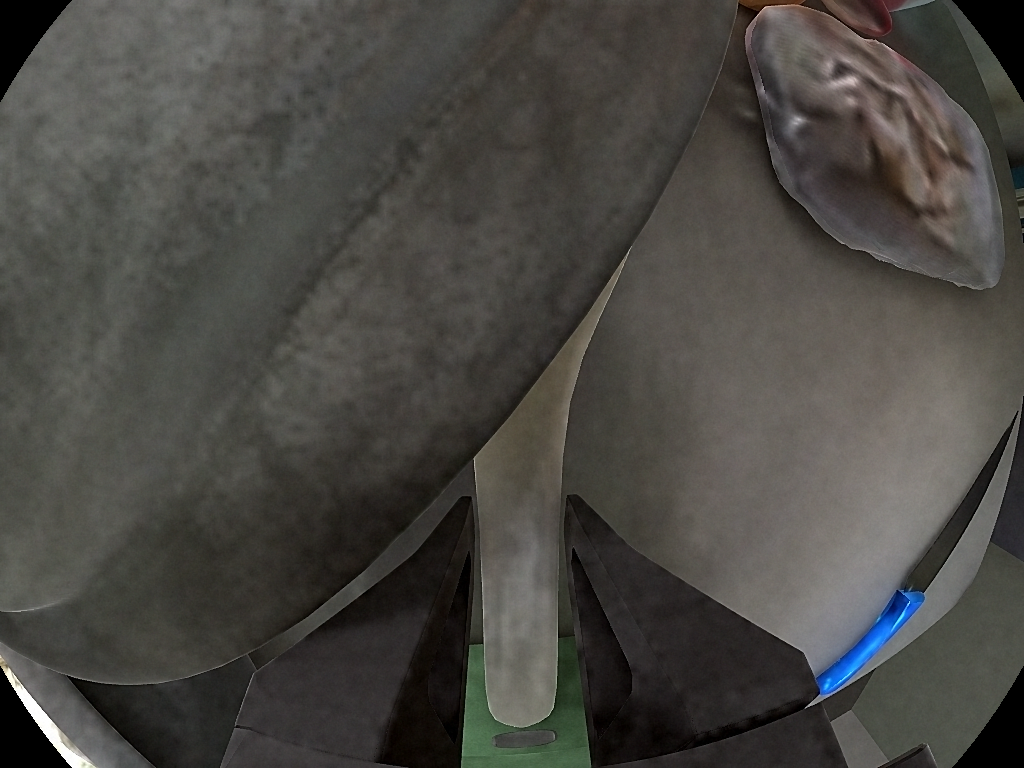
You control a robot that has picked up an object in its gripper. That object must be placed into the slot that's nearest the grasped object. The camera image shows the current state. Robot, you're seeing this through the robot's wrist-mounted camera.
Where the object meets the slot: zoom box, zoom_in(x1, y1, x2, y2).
zoom_in(400, 540, 620, 760)
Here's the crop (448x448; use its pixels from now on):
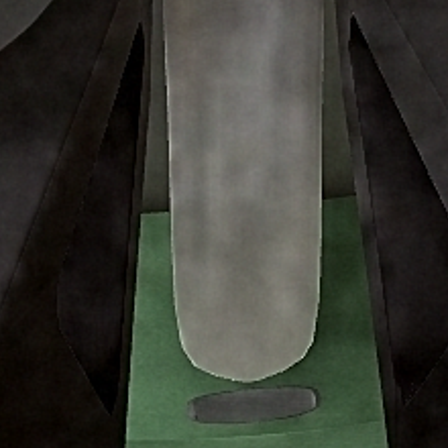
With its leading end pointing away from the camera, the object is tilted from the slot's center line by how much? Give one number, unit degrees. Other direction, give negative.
1
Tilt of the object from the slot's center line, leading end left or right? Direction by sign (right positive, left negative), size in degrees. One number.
-3
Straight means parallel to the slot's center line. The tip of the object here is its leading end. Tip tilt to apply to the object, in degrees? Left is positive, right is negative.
-3°
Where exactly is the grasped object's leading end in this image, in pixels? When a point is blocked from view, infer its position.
(247, 366)
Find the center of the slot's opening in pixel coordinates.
(253, 405)
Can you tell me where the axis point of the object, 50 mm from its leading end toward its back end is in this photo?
(246, 218)
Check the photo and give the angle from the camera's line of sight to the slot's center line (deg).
29 deg
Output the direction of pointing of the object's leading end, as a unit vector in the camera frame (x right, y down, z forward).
[0.02, 0.98, 0.19]
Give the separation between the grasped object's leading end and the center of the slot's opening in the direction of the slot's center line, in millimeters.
18.3 mm
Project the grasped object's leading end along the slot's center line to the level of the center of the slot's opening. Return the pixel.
(252, 406)
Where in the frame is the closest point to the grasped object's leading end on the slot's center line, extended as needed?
(248, 365)
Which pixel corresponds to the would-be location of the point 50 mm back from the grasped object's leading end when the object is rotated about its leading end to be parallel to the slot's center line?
(230, 216)
